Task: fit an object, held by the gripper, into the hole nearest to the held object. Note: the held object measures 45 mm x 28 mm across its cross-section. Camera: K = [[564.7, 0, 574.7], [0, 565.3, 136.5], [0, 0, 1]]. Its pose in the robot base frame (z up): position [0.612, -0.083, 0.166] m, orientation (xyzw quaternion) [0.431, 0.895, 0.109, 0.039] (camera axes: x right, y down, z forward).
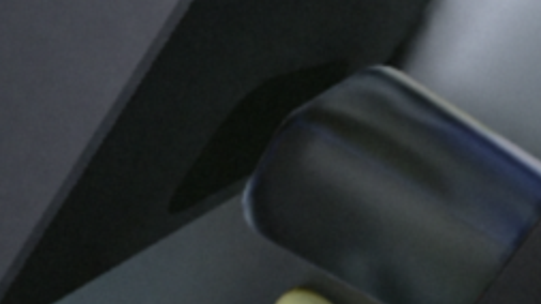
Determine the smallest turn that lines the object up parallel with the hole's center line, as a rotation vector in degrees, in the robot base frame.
[2, 0, -4]

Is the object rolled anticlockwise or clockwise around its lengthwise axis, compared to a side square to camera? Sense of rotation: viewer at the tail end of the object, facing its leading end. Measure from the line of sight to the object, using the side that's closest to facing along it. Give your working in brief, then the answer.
Across its leading end, its midline runs from (283, 163) to (329, 82)
Square to the camera, that would run from (273, 168) to (337, 81)
So it's rolled about 30° anticlockwise
=> Anticlockwise

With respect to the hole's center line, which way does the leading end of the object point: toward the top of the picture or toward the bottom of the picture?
Down

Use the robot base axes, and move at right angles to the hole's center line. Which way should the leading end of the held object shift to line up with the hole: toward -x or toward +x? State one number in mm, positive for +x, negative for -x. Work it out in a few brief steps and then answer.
Move toward the bottom of the picture ≈ 3.8 mm, along [0.91, 0.00, 0.42]
Move away from the viewer ≈ -2.6 mm, along [0.42, 0.00, -0.91]
x: 3.8 × 0.91 + -2.6 × 0.42 = 2.4 mm
=> 2.4

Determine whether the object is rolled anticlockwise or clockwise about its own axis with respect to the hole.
Anticlockwise

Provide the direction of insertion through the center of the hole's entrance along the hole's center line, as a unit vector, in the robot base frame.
[0.00, -1.00, 0.00]

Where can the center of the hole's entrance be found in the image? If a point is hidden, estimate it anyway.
(273, 126)

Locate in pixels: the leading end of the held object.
(305, 124)

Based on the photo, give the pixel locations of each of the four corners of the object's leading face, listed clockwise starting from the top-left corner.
(278, 111), (365, 60), (324, 132), (228, 206)

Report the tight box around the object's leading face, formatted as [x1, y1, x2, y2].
[228, 60, 365, 206]

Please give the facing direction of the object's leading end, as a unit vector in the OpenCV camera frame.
[-0.82, -0.54, -0.18]

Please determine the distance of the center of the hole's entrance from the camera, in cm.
12.2 cm

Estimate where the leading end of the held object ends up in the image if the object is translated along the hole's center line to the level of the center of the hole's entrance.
(289, 112)

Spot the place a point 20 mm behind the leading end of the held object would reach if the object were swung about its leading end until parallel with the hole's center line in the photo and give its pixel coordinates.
(390, 184)
